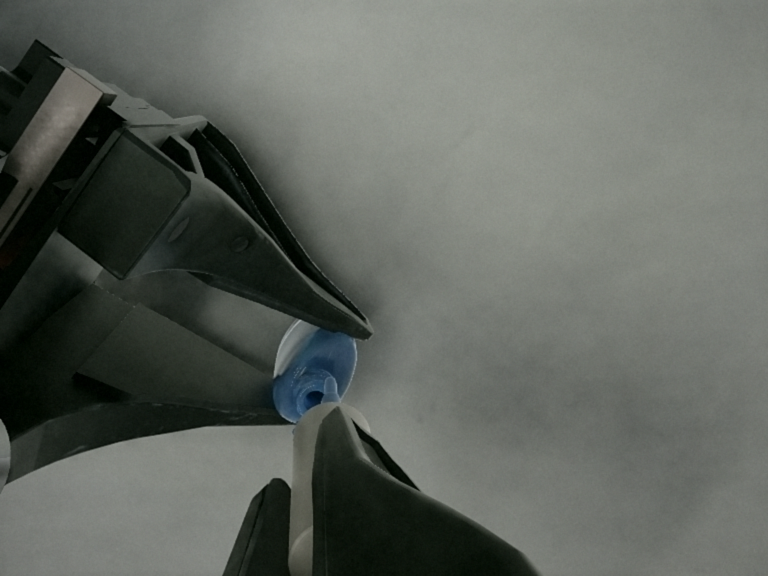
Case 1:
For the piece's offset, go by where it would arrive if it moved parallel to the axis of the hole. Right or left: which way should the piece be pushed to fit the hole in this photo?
It should be pushed to the left.
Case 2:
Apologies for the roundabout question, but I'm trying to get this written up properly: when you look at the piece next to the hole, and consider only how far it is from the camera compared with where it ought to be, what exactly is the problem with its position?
It's too close to the camera
